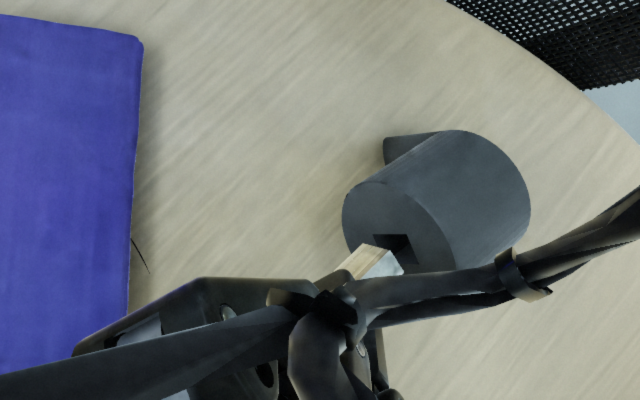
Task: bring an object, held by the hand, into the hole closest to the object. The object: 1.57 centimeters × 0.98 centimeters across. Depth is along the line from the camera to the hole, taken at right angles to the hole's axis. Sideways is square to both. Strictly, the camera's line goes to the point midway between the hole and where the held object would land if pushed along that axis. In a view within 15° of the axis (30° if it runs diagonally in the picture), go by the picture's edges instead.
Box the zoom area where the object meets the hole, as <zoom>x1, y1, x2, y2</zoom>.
<zoom>330, 180, 430, 280</zoom>
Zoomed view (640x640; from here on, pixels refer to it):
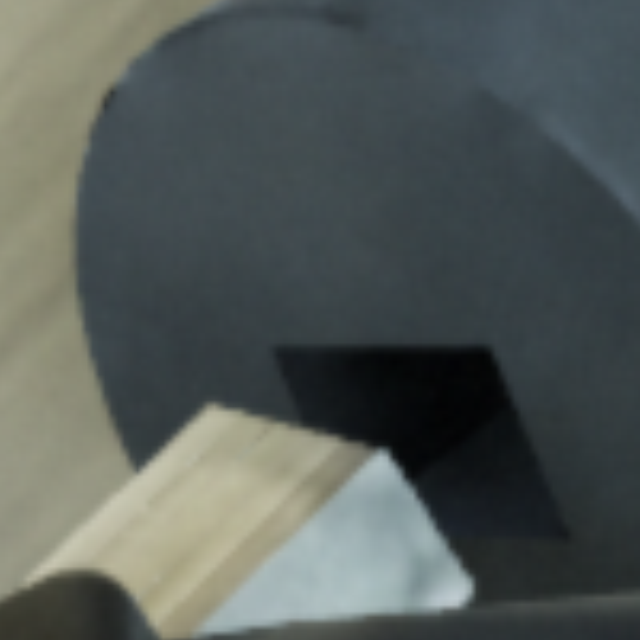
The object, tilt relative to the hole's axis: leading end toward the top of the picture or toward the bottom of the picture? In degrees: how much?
up, 7 degrees
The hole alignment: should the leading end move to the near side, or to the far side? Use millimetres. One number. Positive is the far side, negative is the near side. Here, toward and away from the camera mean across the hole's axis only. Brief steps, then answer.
Leading end at (344, 491), hole at (417, 442)
Gap along the axis ≈ 8.3 mm
Pushed straight in, it lands at (444, 414)
Its miss has a component of 38.0 px to the near side
Scale that way ≈ 11.21 px/mm
Offset = 38.0 / 11.21 = 3.4 mm
Final answer: 3.4
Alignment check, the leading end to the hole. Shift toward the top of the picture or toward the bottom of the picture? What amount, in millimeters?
down, 0.3 mm
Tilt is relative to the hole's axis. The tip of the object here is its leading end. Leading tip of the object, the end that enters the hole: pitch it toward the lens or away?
Away
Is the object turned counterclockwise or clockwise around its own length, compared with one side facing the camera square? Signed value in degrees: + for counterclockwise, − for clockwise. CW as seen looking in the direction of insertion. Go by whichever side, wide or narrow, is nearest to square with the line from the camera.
-32
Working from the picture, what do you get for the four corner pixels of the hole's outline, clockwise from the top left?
(270, 347), (495, 346), (571, 541), (345, 530)
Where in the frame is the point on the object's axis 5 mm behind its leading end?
(280, 554)
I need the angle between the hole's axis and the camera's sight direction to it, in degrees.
53 degrees
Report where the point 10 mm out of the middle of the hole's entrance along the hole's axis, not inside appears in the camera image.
(297, 534)
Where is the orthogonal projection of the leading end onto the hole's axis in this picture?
(318, 518)
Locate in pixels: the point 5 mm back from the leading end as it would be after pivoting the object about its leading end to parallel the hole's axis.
(281, 539)
